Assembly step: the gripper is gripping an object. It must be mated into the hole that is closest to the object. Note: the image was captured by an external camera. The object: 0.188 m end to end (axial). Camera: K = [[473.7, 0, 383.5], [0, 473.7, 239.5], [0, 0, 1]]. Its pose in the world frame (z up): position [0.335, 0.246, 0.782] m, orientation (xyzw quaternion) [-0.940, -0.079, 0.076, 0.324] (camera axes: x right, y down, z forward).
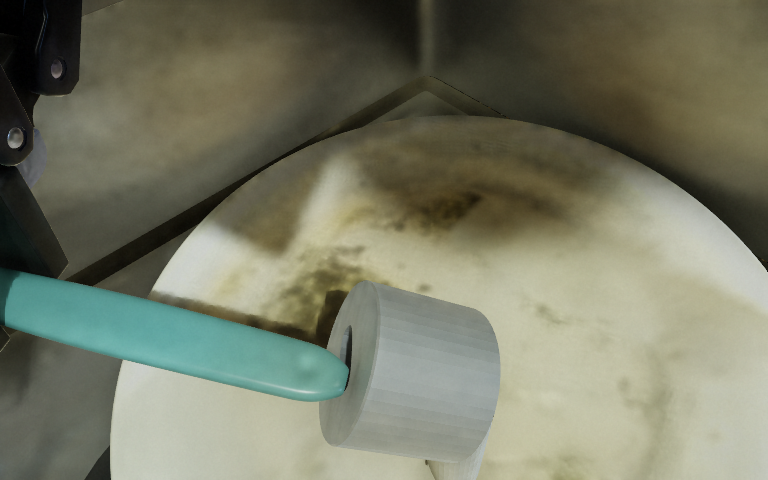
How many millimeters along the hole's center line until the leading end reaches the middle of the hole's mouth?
2.3 mm
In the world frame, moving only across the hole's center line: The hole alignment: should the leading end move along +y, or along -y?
+y
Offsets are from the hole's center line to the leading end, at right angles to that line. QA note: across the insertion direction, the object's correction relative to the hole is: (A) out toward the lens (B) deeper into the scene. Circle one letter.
B
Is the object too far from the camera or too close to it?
Too close to the camera, by 12.4 mm.
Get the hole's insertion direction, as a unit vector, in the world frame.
[0.85, 0.16, -0.50]
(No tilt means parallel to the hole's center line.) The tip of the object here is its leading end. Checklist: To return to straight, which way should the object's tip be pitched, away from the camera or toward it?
The tip should be pitched 15° away from the camera.
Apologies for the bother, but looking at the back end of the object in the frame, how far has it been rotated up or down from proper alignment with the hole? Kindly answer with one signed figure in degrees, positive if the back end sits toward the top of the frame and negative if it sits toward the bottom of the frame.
+3°
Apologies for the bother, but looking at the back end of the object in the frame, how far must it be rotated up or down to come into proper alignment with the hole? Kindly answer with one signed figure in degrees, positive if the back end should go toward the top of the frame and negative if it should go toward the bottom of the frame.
-3°
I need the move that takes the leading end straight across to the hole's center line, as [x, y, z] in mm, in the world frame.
[-6.2, 9.5, -7.7]
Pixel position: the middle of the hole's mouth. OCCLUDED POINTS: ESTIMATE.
[345, 358]
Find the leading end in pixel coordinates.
[346, 381]
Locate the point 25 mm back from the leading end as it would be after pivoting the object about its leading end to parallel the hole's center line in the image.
[248, 363]
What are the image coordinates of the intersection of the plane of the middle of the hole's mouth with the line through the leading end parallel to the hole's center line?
[354, 383]
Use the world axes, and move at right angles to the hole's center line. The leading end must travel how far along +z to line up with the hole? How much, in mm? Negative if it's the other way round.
-7.7
